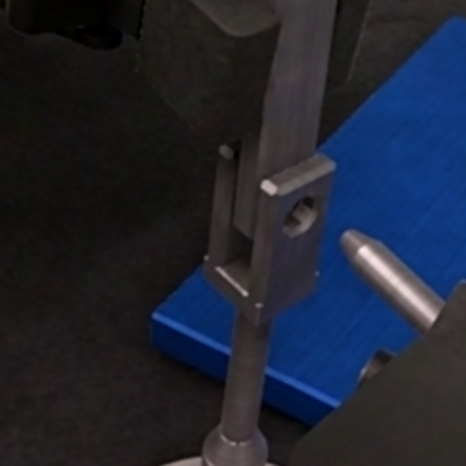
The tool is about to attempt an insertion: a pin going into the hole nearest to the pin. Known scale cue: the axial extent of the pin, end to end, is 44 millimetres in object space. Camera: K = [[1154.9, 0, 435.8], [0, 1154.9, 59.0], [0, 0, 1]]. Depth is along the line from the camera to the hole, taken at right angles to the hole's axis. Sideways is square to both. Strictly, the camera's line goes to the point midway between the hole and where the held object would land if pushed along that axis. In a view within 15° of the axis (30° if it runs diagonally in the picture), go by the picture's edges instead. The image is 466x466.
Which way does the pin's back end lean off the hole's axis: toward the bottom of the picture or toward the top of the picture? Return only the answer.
down

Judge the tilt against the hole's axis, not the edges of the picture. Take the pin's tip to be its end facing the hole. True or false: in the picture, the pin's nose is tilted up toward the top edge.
True

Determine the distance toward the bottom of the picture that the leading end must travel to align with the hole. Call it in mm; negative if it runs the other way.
1.5

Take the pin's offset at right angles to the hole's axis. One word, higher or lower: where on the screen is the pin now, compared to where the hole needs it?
higher

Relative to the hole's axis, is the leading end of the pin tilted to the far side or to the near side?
far side

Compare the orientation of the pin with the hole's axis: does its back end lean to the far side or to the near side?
near side

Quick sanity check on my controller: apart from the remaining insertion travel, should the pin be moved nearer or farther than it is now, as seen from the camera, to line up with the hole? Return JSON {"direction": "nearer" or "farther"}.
{"direction": "farther"}

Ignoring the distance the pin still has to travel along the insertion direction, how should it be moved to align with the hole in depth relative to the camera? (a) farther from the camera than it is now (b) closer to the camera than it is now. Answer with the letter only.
a

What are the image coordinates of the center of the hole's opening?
[302, 214]

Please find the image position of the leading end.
[346, 236]

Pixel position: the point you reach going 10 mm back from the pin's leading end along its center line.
[395, 283]

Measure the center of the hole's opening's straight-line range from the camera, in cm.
16.6 cm

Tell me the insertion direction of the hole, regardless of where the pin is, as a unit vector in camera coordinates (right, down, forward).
[-0.72, -0.49, 0.50]

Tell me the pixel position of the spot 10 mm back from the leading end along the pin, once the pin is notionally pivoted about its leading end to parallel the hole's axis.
[399, 280]

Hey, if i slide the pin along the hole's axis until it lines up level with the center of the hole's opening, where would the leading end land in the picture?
[291, 190]

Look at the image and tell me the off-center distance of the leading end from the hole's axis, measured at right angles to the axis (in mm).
6.7
